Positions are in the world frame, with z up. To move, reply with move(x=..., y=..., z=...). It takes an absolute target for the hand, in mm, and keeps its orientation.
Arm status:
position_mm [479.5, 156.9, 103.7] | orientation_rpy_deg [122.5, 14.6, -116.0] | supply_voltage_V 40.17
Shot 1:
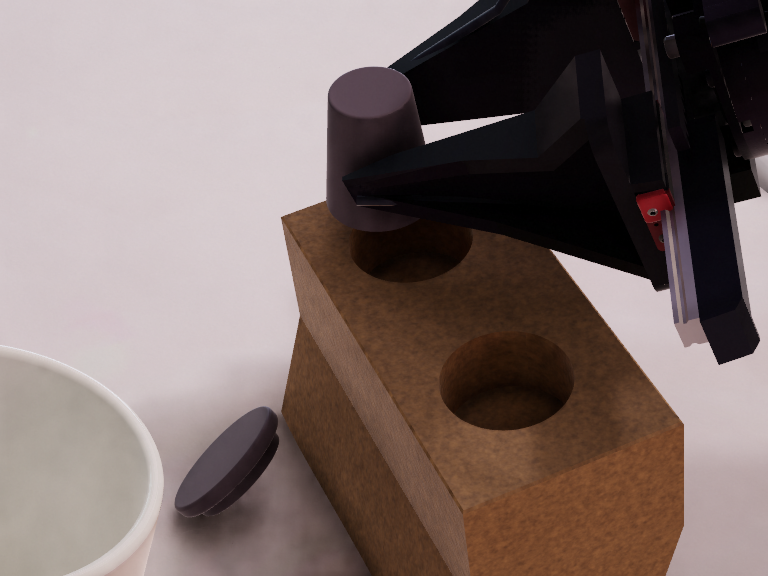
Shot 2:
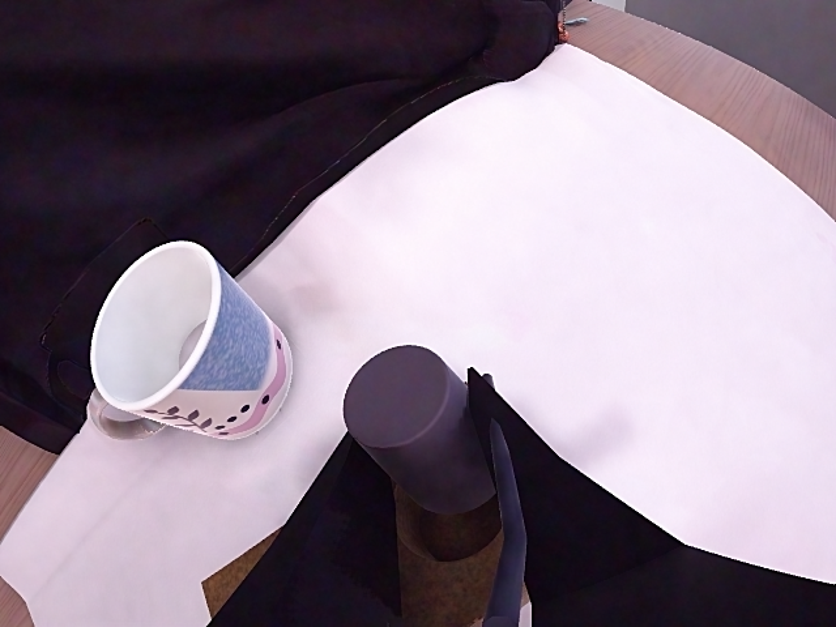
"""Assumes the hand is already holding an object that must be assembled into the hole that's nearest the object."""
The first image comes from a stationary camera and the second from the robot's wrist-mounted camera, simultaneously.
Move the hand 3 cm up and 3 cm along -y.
move(x=479.5, y=126.9, z=133.7)

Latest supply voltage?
40.17 V
